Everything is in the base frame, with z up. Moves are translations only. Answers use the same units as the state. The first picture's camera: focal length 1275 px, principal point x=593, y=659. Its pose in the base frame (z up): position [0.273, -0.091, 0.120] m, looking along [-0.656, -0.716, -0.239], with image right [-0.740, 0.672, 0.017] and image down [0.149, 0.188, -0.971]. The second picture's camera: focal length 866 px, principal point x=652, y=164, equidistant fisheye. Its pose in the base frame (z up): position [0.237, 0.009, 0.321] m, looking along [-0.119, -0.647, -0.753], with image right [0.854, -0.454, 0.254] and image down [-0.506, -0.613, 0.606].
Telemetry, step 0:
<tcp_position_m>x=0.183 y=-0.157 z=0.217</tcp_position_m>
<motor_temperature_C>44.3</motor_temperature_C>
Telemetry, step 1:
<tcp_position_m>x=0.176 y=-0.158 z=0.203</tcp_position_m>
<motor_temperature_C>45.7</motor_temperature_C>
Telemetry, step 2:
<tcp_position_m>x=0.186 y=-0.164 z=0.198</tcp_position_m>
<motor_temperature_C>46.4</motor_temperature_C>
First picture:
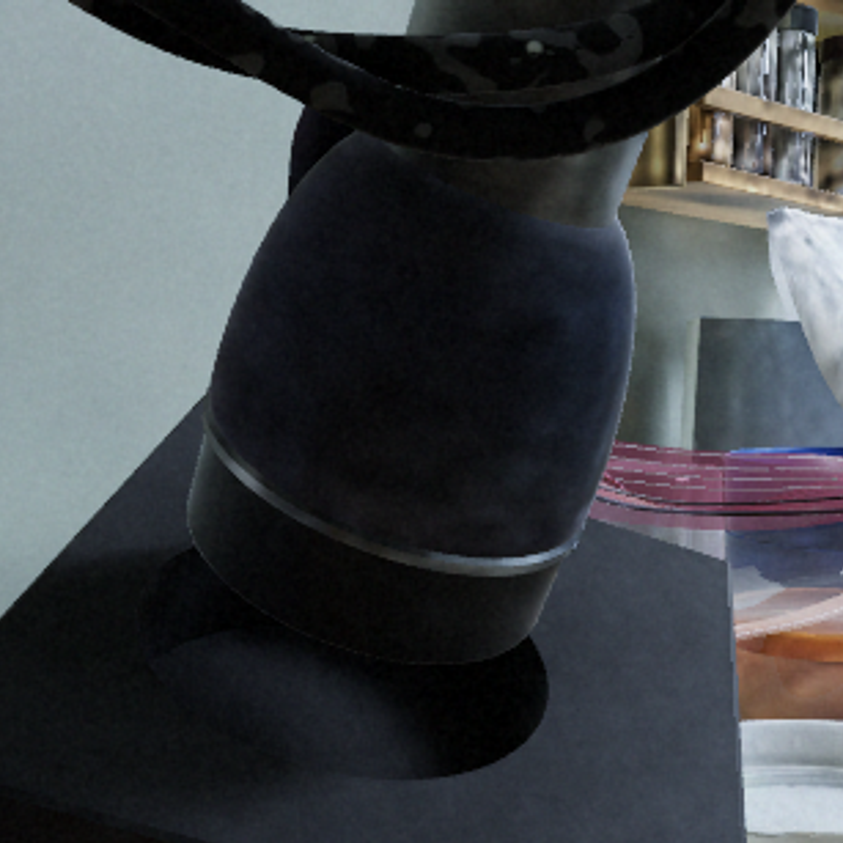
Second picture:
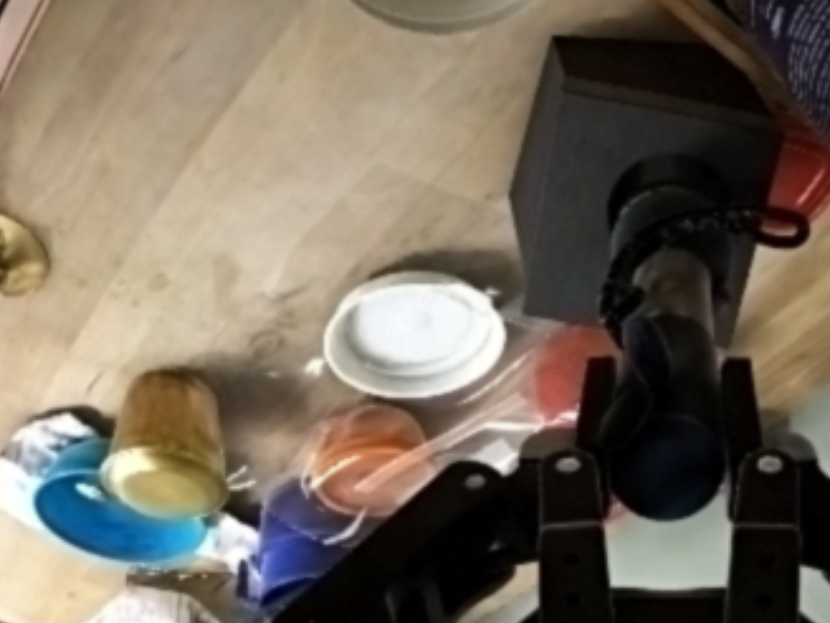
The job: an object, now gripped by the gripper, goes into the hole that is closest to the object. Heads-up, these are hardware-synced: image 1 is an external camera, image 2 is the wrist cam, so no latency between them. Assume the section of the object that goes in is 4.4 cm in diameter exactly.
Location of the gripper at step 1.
x=0.176 y=-0.158 z=0.203
